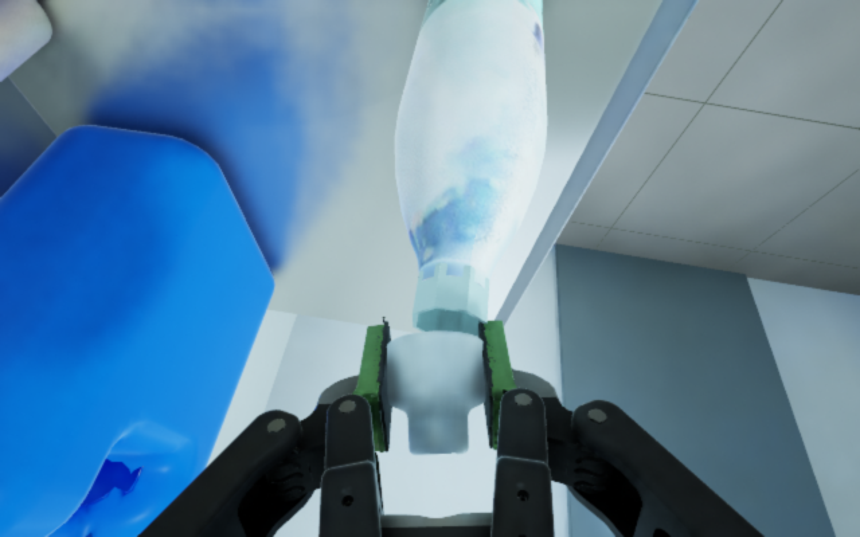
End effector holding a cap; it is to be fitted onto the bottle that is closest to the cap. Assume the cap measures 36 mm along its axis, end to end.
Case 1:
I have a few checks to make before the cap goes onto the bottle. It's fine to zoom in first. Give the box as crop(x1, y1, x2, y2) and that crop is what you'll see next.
crop(360, 310, 580, 530)
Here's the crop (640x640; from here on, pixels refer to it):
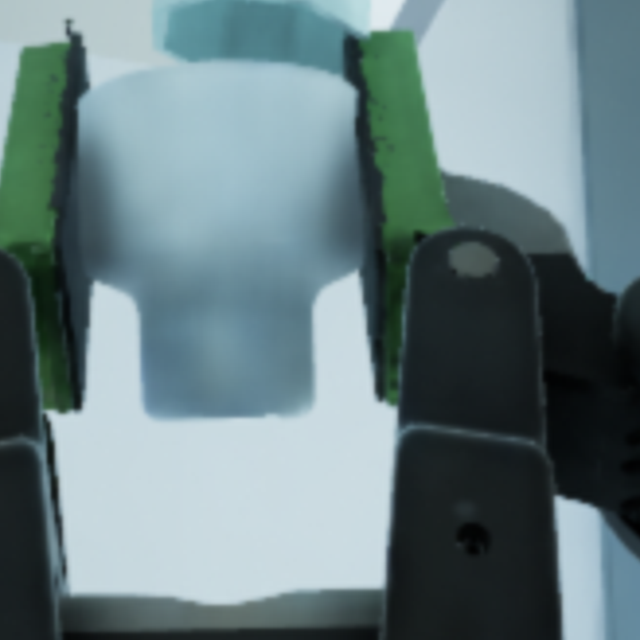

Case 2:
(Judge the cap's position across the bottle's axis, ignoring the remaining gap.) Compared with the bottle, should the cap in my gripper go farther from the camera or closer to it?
It should go farther from the camera.

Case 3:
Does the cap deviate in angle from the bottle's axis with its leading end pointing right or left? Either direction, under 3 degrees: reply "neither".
left

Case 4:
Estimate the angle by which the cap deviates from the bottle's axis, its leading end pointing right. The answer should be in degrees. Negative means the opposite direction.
-9

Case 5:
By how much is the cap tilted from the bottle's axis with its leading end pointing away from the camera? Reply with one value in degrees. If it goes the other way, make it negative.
-8

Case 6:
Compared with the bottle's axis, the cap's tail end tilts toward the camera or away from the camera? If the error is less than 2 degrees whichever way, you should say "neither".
away
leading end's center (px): (218, 97)
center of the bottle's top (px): (257, 43)
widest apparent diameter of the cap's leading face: 282 px
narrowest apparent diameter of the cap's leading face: 74 px
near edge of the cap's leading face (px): (224, 56)
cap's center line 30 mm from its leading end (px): (227, 360)
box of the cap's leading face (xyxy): [77, 56, 359, 130]
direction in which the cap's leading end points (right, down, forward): [-0.03, -0.91, 0.42]
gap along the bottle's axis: 9.3 mm
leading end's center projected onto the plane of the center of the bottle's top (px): (227, 28)
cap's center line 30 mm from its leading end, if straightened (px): (185, 352)
